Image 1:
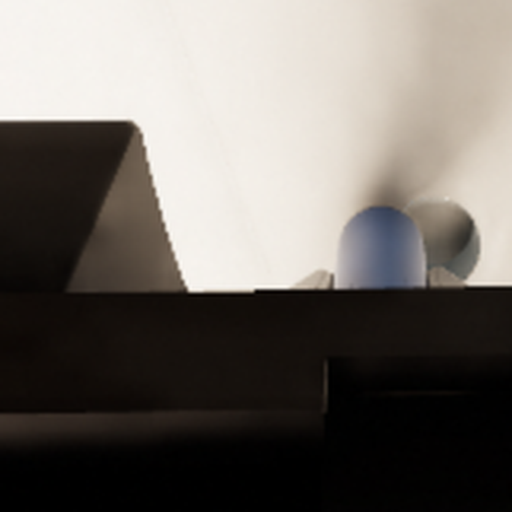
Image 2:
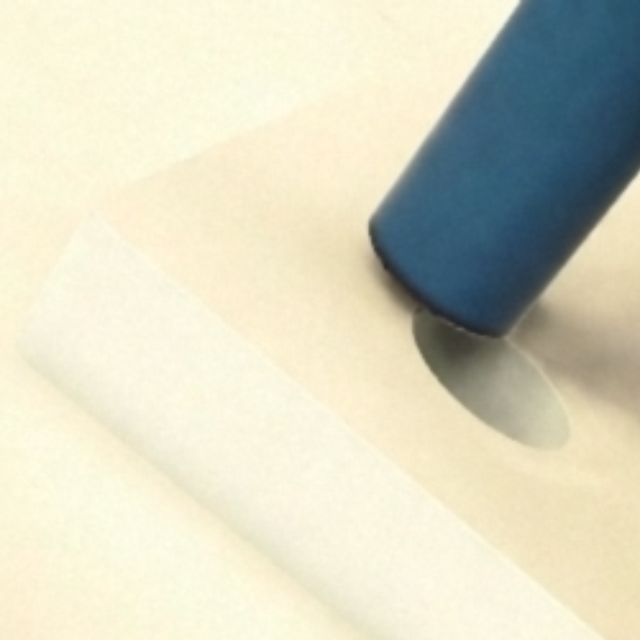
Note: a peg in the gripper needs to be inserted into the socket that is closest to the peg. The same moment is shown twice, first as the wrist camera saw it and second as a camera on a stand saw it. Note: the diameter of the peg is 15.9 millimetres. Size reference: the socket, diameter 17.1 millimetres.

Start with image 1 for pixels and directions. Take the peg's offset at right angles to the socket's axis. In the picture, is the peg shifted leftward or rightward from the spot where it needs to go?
It's shifted leftward.
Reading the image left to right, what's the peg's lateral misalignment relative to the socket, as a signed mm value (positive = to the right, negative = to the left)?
-10.0 mm
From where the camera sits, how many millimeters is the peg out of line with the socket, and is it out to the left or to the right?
10.0 mm, to the left
